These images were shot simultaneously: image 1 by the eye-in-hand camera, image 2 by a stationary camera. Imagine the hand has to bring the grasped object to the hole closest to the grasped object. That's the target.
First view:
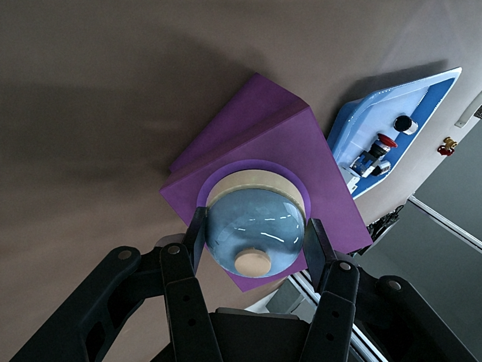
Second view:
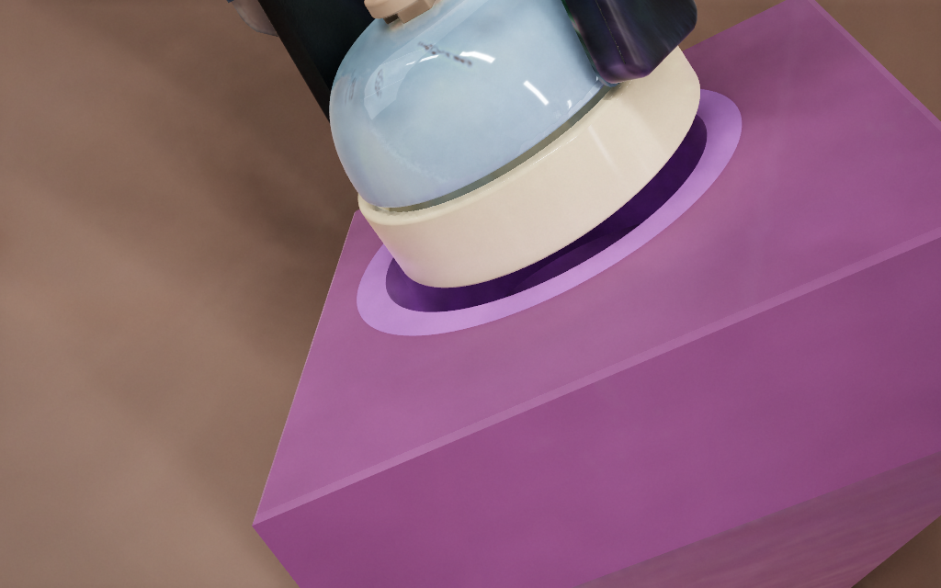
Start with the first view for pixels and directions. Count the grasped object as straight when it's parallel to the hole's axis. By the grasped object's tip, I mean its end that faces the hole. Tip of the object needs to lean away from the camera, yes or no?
Yes
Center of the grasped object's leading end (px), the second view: (542, 167)
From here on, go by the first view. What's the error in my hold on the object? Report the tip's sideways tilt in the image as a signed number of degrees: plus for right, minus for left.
2°
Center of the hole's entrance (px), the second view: (539, 201)
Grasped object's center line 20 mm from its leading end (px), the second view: (486, 84)
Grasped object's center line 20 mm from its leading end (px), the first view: (253, 232)
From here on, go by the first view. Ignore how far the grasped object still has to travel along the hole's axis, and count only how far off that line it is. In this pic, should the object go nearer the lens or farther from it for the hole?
Farther
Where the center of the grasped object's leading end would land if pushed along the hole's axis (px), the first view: (254, 207)
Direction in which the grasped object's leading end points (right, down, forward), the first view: [0.07, -0.55, 0.83]
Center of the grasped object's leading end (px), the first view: (254, 211)
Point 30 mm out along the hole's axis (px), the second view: (465, 65)
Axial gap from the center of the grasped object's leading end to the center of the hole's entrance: 4.9 mm
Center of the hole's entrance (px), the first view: (252, 212)
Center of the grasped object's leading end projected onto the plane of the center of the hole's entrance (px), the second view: (553, 188)
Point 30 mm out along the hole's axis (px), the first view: (252, 240)
